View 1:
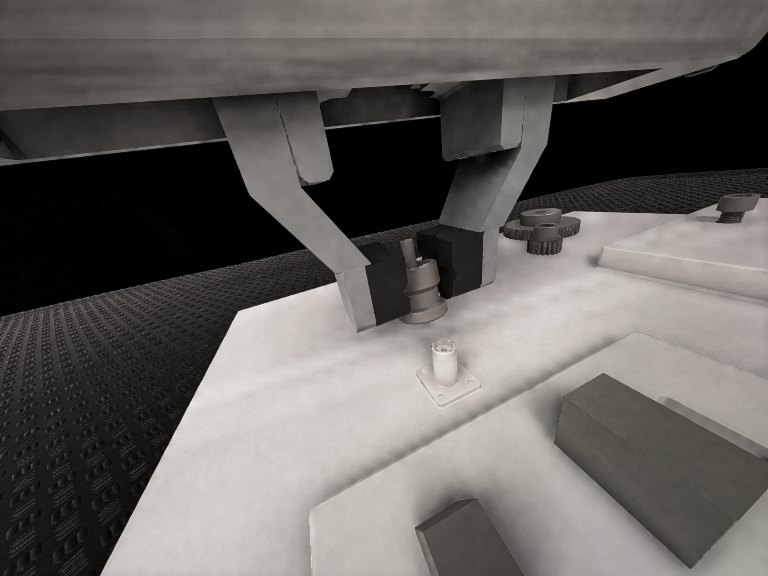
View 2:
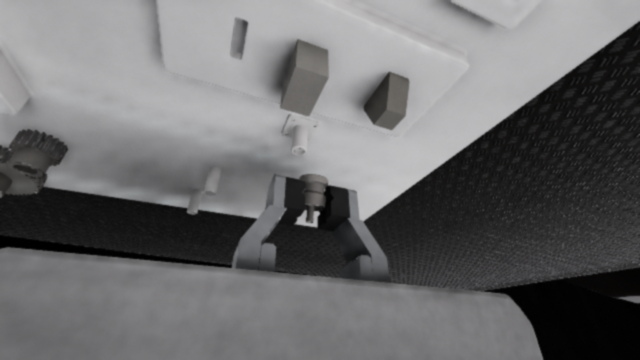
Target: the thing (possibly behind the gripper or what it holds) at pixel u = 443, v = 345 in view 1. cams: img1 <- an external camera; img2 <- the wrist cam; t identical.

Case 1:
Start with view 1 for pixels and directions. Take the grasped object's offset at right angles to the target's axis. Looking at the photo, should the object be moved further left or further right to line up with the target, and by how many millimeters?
Further right, 5.4 mm
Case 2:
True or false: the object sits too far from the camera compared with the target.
False
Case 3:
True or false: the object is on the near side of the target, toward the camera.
True
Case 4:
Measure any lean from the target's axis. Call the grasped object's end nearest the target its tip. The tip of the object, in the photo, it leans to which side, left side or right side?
right
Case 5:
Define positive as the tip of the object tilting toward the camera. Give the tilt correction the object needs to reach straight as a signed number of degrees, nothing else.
-11
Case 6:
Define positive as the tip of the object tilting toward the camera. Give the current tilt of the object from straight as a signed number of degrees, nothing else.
11
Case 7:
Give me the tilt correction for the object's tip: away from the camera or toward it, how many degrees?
Away from the camera, 11°
